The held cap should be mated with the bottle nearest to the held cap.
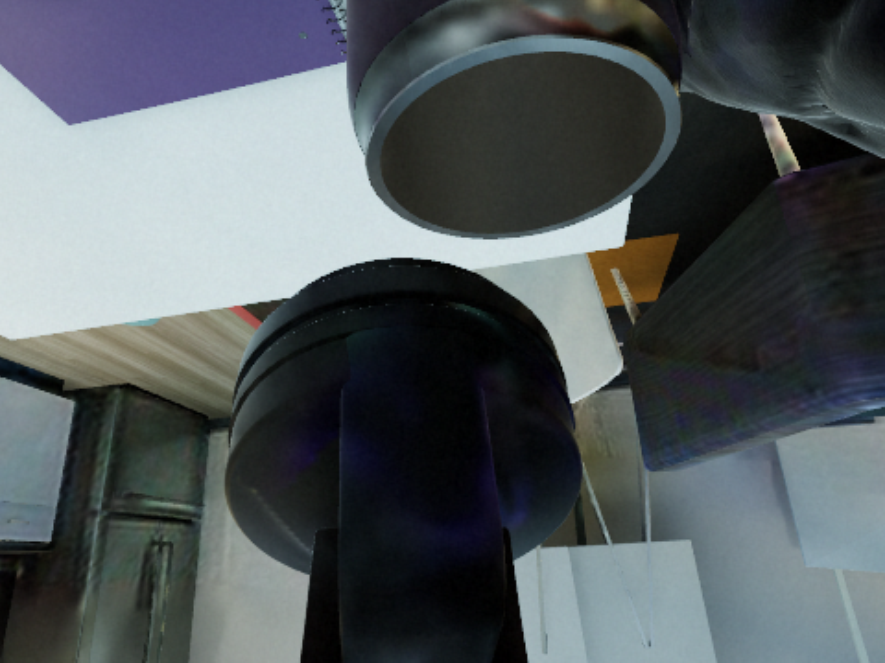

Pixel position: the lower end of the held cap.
(400, 371)

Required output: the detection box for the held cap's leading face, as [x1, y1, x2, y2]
[261, 257, 536, 456]

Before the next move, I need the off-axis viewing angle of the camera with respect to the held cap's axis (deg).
45

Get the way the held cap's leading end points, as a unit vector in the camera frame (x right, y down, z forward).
[-0.05, -0.63, 0.77]

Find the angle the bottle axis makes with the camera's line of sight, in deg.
54

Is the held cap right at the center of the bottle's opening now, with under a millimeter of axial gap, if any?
no

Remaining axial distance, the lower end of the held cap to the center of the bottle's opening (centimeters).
4.66 cm

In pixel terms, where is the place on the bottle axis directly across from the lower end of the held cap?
(544, 332)

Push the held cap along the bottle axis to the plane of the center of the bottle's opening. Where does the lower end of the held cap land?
(393, 215)

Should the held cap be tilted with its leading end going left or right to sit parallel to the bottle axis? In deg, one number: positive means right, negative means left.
3

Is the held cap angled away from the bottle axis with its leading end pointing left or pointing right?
left

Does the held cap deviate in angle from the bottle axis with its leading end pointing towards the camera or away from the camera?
away

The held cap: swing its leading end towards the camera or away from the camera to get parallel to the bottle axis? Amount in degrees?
27° towards

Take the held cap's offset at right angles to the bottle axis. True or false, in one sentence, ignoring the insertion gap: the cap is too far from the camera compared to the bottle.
True, it is too far from the camera.

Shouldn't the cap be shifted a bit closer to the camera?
Yes
